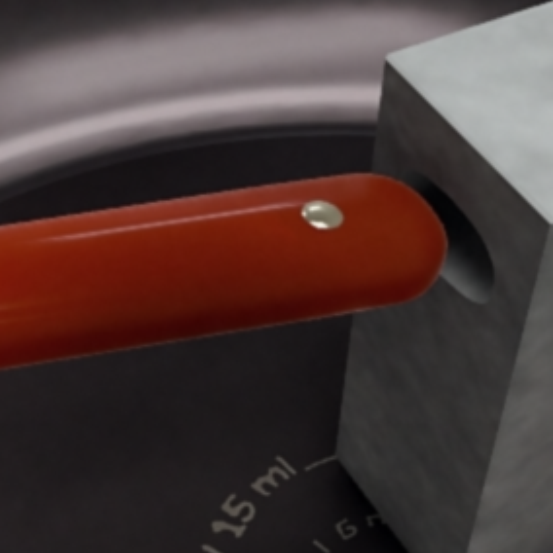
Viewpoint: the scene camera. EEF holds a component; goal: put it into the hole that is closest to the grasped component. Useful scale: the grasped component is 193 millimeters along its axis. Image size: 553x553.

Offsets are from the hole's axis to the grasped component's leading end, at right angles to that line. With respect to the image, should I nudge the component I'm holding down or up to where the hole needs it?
down
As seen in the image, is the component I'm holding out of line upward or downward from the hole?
upward
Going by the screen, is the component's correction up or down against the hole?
The correction is down on the screen.
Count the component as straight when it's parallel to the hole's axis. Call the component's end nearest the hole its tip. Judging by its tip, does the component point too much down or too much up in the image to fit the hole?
down
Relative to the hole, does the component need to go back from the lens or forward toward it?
Back from the lens, 4 mm.
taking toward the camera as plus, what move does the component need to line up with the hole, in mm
-4 mm
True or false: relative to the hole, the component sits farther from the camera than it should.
False
